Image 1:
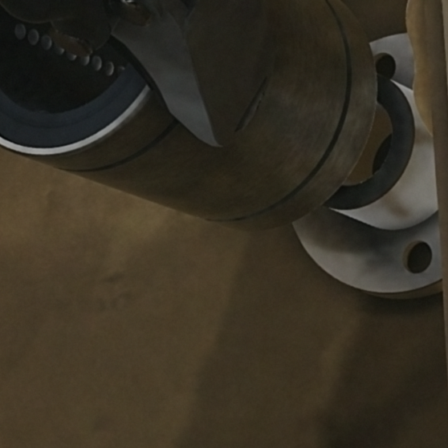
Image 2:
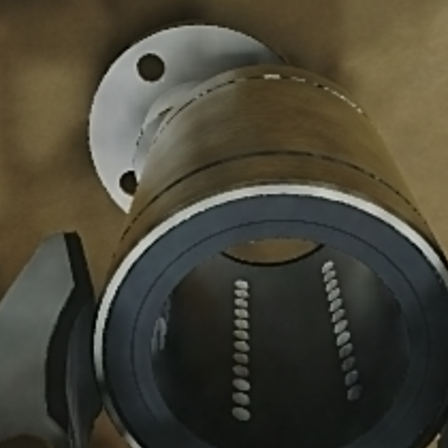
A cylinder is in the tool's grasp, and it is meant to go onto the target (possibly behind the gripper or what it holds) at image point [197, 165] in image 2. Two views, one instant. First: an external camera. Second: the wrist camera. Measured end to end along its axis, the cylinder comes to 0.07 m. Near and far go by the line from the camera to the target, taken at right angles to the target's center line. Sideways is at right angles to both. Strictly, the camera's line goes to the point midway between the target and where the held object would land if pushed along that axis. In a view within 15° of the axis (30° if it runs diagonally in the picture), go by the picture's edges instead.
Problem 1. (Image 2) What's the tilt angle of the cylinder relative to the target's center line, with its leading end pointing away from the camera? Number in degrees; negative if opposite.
1
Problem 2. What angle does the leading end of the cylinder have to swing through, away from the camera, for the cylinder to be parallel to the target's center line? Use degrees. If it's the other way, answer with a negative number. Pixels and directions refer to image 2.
-1
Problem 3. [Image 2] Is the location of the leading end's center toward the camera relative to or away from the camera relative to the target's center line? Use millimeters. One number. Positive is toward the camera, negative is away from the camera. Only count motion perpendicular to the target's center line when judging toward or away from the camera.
0
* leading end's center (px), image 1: (265, 104)
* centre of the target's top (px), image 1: (350, 139)
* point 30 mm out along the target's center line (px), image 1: (273, 104)
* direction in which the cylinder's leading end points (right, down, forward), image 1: [0.50, 0.16, 0.85]
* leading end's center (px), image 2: (267, 185)
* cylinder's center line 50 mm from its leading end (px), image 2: (275, 292)
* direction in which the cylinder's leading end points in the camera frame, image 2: [0.00, -0.39, 0.92]
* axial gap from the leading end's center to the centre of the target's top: 10 mm
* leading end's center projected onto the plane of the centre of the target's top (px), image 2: (265, 169)
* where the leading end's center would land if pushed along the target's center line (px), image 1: (291, 116)
